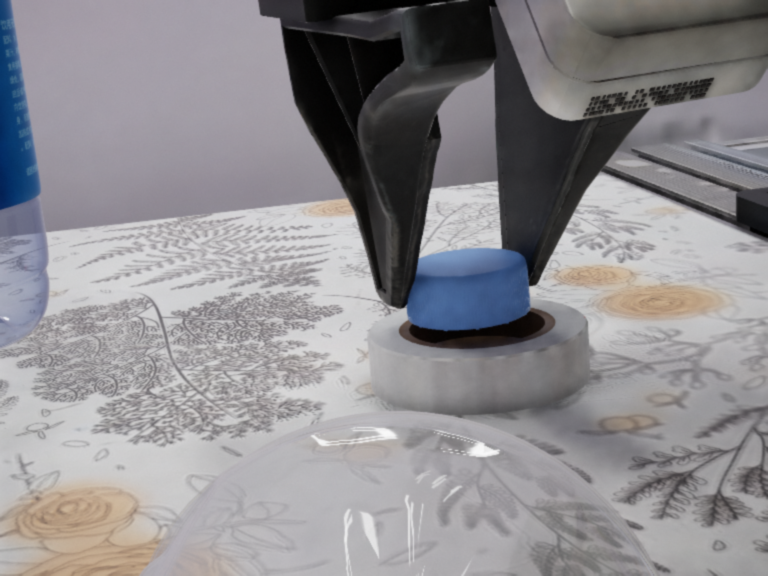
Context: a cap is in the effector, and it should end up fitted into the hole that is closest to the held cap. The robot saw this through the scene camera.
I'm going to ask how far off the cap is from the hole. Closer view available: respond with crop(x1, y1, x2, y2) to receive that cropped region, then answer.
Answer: crop(340, 140, 640, 440)
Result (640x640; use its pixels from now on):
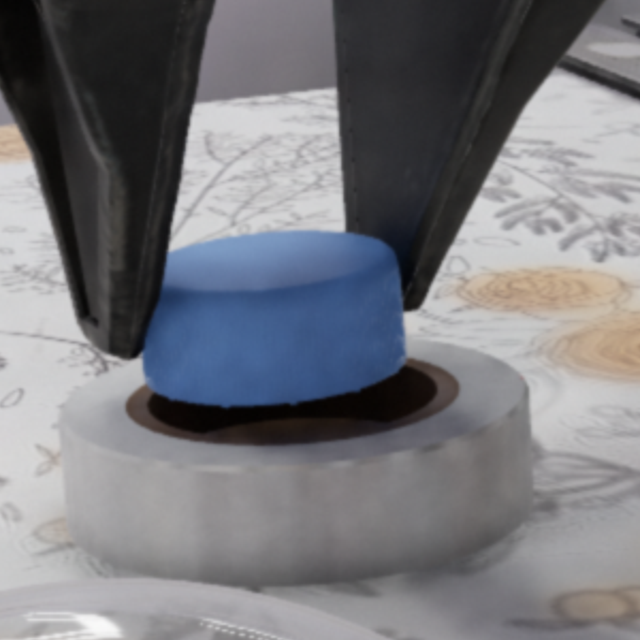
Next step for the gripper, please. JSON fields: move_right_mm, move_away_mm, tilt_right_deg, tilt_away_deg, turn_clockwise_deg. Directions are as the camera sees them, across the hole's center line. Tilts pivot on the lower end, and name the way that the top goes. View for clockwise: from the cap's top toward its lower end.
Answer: {"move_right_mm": 1.8, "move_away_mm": -0.8, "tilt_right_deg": 1, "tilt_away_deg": 0, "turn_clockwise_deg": 0}
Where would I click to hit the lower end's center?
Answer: (275, 368)
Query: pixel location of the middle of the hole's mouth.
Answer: (291, 395)
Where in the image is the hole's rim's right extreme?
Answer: (437, 386)
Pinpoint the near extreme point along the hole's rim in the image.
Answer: (294, 437)
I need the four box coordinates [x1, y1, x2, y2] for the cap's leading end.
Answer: [145, 332, 407, 408]
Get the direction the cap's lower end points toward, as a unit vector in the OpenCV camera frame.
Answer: [0.10, 0.96, 0.25]
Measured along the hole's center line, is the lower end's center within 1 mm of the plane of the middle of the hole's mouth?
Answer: no
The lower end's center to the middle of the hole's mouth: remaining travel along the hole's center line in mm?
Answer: 3.3 mm
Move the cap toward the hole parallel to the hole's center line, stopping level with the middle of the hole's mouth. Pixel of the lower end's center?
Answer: (277, 394)
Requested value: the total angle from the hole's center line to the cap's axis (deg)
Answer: 2
